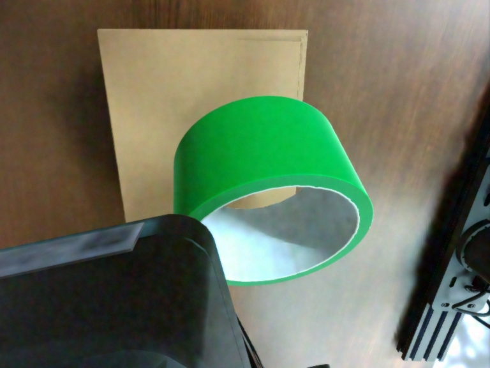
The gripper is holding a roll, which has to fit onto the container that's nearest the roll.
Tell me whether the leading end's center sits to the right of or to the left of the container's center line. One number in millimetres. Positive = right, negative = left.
30.4

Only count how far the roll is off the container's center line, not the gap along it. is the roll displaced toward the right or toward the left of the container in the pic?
toward the right

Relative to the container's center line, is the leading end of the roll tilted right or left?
left

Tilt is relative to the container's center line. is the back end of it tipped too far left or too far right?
right

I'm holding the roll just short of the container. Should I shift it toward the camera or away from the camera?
I should shift it away from the camera.

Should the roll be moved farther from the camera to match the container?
Yes

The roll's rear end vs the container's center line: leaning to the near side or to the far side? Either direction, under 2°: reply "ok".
far side

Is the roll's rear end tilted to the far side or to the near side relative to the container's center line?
far side

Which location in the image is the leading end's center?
(256, 166)

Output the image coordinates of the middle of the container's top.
(209, 173)

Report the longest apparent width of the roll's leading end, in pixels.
164 px

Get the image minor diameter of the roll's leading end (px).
116 px

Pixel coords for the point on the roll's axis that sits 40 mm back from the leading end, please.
(271, 226)

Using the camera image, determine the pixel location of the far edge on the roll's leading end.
(251, 214)

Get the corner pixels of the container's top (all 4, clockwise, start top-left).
(95, 26), (308, 29), (290, 277), (134, 282)

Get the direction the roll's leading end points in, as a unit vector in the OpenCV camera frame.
[-0.14, -0.74, 0.65]

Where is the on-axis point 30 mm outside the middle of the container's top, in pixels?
(207, 188)

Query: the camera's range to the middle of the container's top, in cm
23.5 cm

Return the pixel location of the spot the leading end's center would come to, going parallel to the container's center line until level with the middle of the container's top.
(249, 141)
